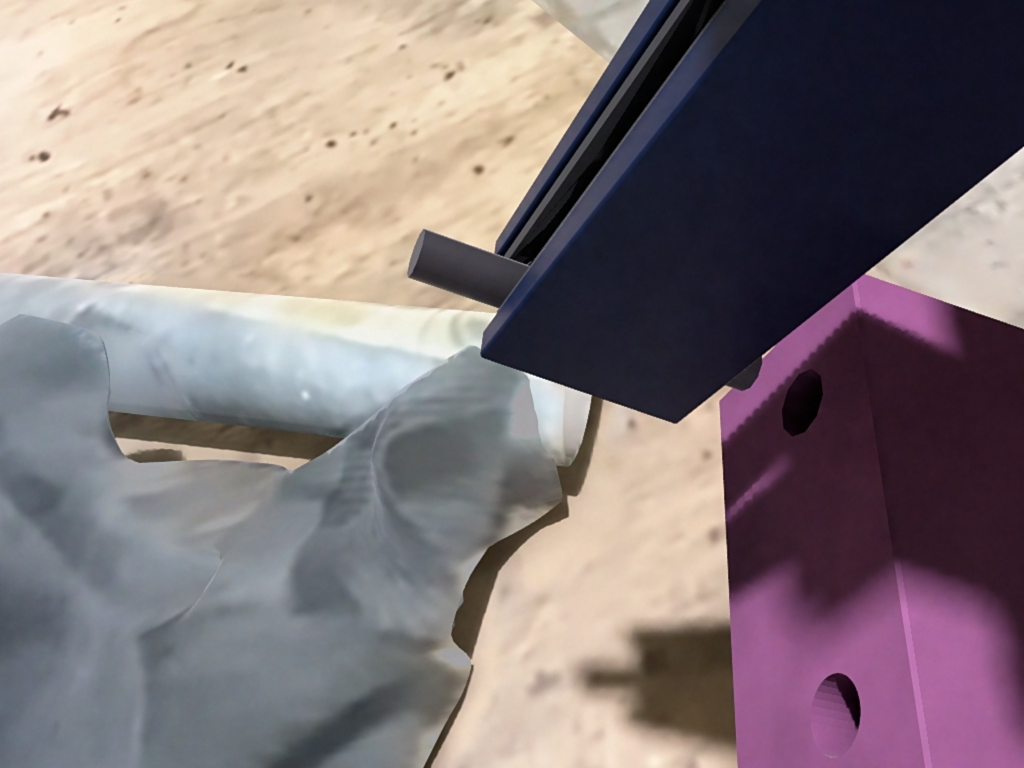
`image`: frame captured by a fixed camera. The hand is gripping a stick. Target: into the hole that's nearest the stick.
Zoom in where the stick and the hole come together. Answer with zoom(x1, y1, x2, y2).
zoom(640, 270, 860, 490)
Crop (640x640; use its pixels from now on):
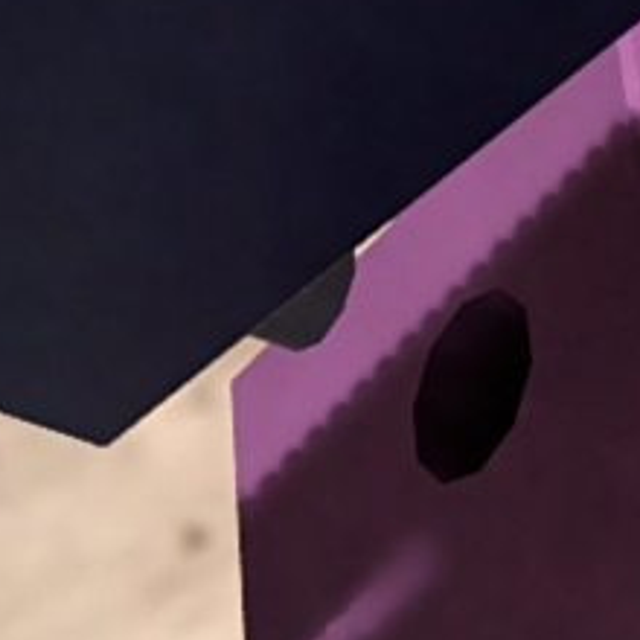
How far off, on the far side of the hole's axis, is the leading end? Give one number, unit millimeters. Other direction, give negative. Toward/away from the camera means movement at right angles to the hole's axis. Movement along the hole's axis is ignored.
-3.5
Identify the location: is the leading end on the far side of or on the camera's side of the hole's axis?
camera's side
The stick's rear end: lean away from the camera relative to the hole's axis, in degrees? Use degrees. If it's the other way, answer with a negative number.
-1
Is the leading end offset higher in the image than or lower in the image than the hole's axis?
higher
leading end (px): (317, 287)
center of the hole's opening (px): (470, 385)
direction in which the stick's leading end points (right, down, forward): [0.92, 0.29, 0.27]
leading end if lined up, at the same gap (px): (268, 324)
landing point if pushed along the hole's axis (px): (524, 350)
